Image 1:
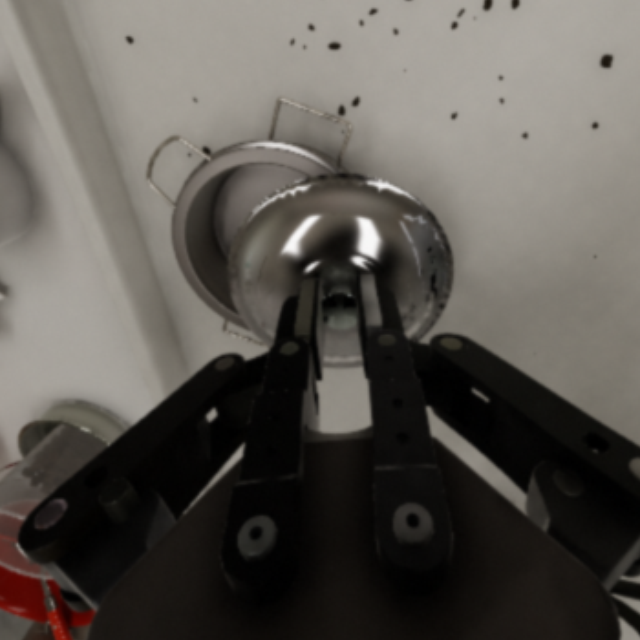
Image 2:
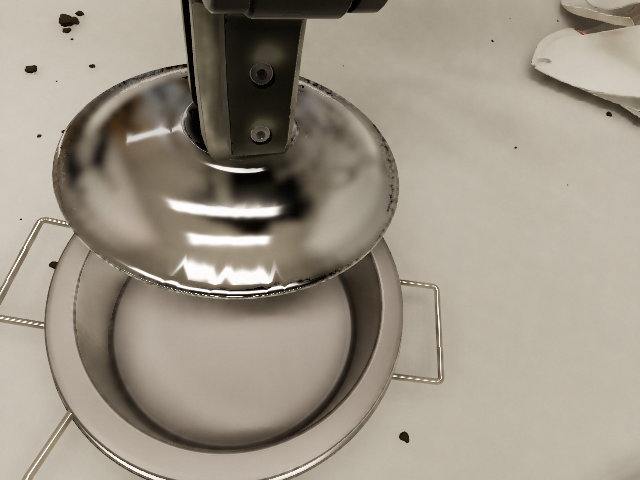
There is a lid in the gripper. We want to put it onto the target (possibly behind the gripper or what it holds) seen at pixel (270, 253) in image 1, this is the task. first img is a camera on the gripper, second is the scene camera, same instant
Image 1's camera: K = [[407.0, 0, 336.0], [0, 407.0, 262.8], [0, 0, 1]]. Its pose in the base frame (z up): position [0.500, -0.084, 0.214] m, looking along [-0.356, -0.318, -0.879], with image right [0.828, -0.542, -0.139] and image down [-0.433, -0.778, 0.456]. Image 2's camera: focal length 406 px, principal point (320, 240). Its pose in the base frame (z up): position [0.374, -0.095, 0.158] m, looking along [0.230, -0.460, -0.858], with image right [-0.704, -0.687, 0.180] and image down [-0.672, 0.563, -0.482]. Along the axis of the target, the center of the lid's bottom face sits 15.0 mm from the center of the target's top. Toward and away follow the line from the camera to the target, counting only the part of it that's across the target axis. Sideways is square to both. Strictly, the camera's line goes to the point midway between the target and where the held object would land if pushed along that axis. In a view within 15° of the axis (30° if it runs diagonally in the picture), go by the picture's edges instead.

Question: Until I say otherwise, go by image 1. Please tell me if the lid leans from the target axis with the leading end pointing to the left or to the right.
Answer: Left
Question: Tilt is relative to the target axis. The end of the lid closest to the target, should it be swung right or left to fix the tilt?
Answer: It should be swung right.
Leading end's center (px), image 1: (340, 282)
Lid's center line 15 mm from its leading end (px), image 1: (340, 302)
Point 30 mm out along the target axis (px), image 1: (250, 285)
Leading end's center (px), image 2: (240, 154)
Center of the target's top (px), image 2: (239, 285)
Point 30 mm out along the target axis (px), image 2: (240, 233)
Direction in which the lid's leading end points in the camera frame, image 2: [-0.17, 0.60, 0.78]
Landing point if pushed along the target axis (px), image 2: (239, 184)
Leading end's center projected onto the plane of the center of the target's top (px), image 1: (344, 266)
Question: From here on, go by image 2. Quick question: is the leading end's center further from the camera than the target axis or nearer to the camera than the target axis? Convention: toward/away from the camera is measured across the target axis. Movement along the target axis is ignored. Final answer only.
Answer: Further
